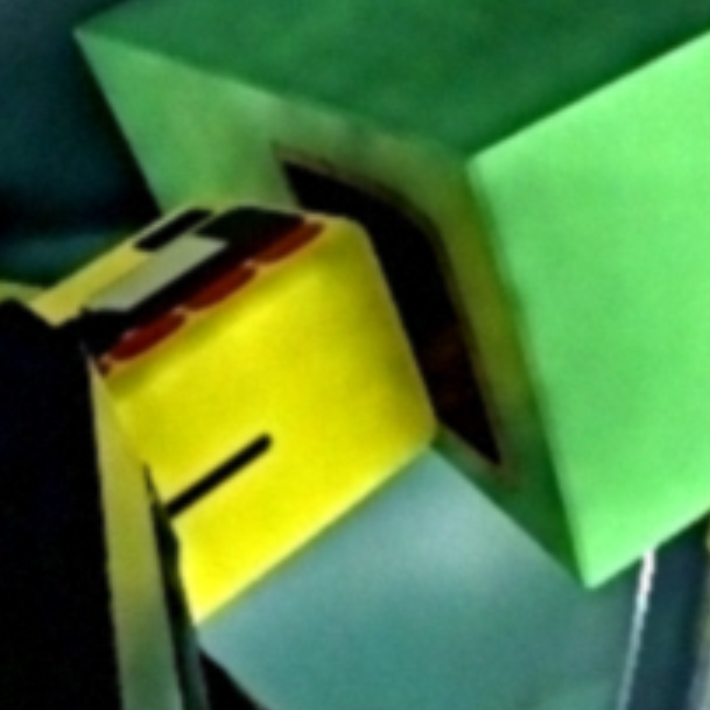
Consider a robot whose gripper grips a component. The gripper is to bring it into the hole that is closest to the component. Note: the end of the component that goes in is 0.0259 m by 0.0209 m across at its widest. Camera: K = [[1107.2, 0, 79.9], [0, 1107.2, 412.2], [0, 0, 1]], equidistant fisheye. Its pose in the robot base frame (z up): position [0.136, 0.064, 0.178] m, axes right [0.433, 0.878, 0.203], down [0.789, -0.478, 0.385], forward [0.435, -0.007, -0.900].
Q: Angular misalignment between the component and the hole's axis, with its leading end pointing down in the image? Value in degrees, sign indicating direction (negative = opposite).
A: -5.7
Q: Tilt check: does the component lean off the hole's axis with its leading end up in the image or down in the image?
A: up
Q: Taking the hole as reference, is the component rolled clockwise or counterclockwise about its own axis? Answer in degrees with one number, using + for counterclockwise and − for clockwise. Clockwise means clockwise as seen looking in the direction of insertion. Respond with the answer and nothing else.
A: 1.8
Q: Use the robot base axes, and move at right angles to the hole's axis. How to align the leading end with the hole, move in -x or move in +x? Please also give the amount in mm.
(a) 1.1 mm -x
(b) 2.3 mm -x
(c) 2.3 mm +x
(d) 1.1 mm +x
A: c
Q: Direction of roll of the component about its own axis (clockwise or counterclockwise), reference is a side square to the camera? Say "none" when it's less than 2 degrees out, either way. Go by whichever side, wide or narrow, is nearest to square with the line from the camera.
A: clockwise
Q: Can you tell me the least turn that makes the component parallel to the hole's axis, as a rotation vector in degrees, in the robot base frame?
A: [13, 0, 0]
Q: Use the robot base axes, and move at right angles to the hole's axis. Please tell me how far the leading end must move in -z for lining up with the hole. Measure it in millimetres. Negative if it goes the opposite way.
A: -1.3
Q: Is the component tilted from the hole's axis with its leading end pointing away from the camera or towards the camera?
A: away
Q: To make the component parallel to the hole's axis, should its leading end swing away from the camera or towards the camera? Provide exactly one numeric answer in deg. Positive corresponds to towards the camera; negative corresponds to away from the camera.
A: 12.0
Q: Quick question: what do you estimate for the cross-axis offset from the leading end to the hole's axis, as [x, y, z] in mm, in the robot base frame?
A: [2.3, 0.0, 1.3]
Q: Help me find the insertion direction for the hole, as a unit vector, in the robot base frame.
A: [0.00, 1.00, 0.00]
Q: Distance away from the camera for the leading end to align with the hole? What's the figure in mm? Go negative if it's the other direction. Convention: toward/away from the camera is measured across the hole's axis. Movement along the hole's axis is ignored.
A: -0.1
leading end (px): x=320, y=302
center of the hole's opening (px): x=387, y=301
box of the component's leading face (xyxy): [202, 189, 451, 434]
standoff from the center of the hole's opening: 5.2 mm
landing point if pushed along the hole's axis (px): x=372, y=274
